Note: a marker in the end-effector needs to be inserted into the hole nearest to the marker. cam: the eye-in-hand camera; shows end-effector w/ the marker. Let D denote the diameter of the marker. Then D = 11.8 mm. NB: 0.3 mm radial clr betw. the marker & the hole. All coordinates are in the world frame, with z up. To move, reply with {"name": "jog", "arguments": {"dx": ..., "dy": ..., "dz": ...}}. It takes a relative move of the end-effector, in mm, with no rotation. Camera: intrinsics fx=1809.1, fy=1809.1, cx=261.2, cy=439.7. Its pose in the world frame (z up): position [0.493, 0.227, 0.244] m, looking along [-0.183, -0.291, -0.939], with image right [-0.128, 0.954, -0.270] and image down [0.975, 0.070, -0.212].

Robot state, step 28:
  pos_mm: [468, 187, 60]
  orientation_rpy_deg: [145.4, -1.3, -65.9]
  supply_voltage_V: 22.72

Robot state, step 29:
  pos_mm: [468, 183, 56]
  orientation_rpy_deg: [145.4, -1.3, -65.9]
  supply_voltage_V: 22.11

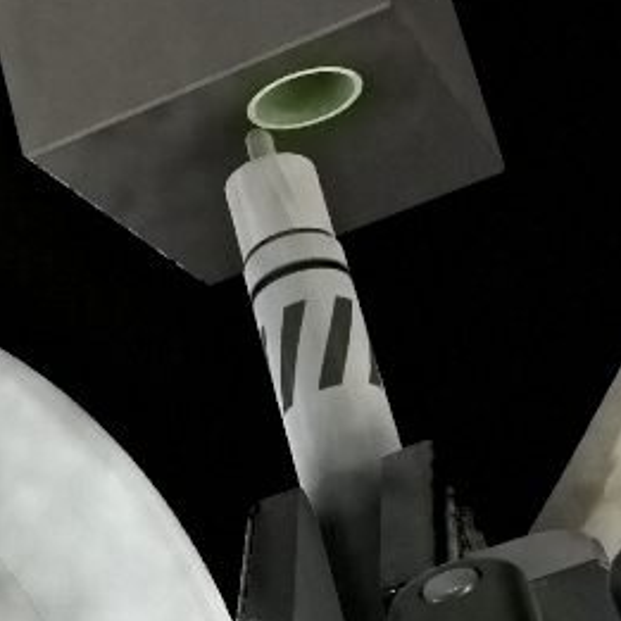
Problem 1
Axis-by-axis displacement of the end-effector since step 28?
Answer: [0, -4, -4]
